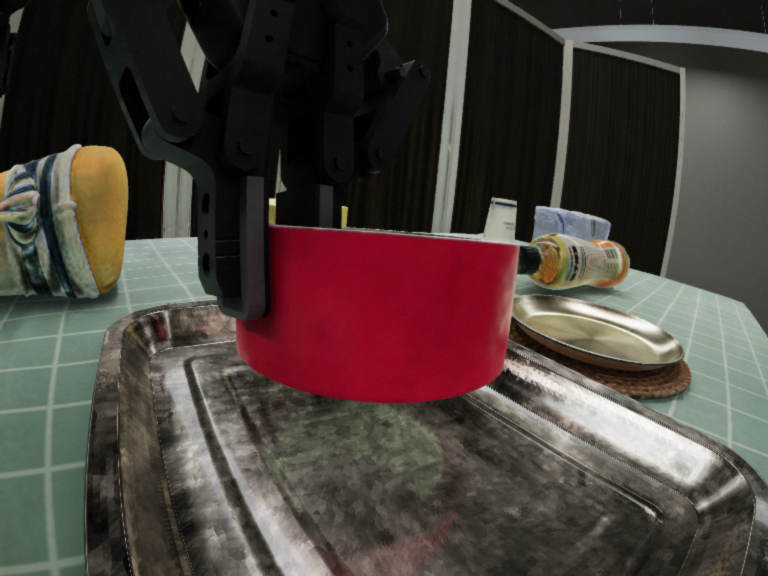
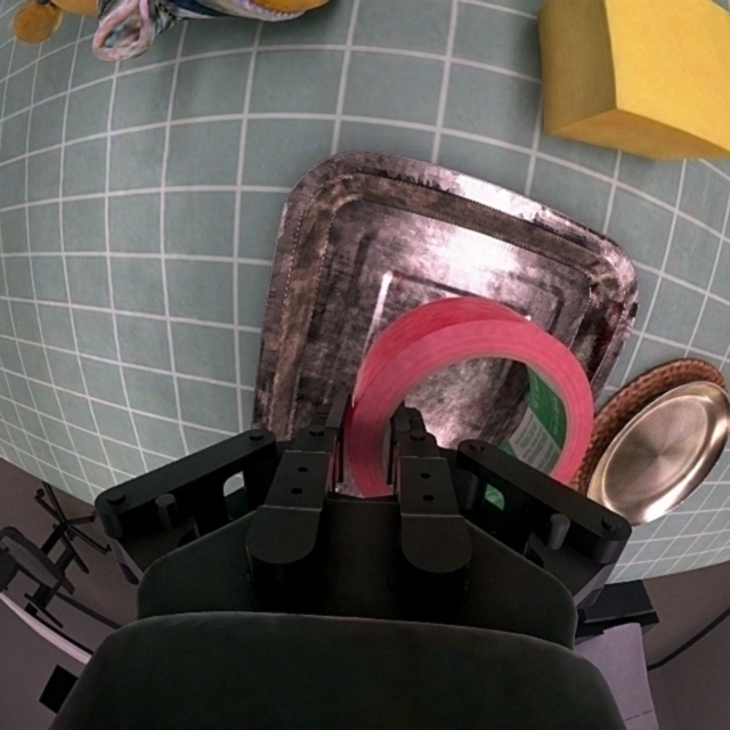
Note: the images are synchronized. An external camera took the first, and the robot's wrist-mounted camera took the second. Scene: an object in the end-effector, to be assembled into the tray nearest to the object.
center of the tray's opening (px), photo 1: (386, 409)
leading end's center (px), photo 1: (370, 343)
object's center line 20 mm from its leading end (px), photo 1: (373, 292)
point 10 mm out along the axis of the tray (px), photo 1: (389, 383)
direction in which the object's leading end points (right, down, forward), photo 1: [-0.08, 0.98, 0.16]
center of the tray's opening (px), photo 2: (420, 427)
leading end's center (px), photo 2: (458, 400)
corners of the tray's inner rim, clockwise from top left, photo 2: (312, 163), (637, 273), (470, 564), (259, 520)
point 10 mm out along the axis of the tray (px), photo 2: (420, 438)
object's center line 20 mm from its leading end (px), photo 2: (467, 420)
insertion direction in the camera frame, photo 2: [0.09, -0.43, 0.90]
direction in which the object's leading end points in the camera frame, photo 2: [0.04, -0.35, 0.93]
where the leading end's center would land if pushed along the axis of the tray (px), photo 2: (455, 389)
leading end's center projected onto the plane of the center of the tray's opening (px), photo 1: (367, 368)
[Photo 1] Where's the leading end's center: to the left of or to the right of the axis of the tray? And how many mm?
left, 8 mm
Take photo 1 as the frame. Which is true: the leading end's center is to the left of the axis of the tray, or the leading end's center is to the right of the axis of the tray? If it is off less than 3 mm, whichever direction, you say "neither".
left
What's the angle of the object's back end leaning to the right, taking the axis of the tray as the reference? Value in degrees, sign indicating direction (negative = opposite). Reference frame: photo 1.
-2
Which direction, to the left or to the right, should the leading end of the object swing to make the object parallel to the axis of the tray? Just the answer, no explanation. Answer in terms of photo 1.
left
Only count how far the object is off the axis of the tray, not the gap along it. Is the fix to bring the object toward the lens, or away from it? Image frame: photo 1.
Toward the lens, 28 mm.
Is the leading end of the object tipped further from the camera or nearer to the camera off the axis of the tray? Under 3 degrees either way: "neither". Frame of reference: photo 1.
nearer
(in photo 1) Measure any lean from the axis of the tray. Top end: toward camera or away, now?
away
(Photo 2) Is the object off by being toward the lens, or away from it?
Toward the lens, 20 mm.
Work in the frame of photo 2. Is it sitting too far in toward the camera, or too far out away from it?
Too far in toward the camera
